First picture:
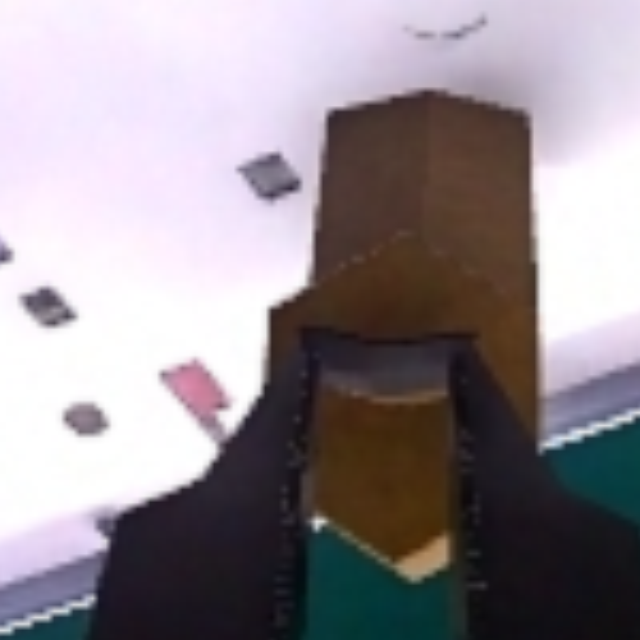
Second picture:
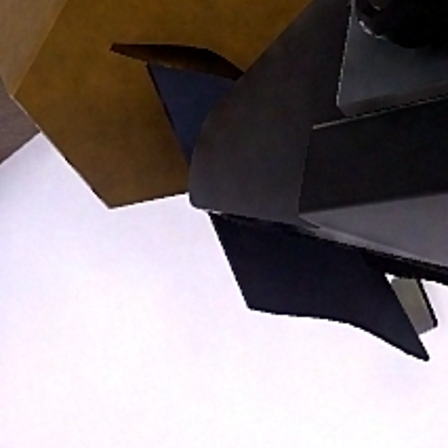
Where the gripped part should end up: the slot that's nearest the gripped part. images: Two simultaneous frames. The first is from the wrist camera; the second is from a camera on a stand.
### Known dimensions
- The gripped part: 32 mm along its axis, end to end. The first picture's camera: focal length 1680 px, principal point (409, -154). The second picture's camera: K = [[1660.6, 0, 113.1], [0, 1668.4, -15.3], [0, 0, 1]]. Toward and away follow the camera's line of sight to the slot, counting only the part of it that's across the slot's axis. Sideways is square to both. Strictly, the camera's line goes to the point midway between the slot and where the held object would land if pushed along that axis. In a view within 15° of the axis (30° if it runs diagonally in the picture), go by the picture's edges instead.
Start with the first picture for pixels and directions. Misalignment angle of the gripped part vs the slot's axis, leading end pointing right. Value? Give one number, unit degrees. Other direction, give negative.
-6
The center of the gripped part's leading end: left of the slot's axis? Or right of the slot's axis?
Left
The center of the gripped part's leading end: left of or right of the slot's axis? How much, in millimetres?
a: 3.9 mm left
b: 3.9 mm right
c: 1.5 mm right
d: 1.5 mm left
d
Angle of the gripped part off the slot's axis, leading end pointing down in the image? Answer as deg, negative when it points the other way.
-1
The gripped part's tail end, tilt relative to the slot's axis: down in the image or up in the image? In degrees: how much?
Down, 1 deg
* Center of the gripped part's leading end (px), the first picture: (382, 389)
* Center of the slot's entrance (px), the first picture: (400, 392)
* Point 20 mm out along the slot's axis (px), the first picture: (383, 358)
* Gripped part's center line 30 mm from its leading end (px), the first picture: (388, 339)
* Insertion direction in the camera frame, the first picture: [0.07, 0.45, 0.89]
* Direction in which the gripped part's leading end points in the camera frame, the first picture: [-0.03, 0.43, 0.90]
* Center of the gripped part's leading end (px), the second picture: (227, 86)
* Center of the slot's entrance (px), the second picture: (198, 62)
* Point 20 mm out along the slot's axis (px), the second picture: (282, 208)
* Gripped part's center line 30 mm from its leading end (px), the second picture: (337, 314)
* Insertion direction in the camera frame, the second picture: [-0.28, -0.51, 0.81]
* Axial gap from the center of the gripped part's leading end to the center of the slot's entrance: 3.2 mm
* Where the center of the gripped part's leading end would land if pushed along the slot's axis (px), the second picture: (214, 65)
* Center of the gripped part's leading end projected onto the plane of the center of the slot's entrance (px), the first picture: (385, 394)
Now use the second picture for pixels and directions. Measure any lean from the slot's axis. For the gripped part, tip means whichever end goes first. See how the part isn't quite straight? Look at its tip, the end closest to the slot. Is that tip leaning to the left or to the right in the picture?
Right
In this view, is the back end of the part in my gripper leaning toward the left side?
Yes
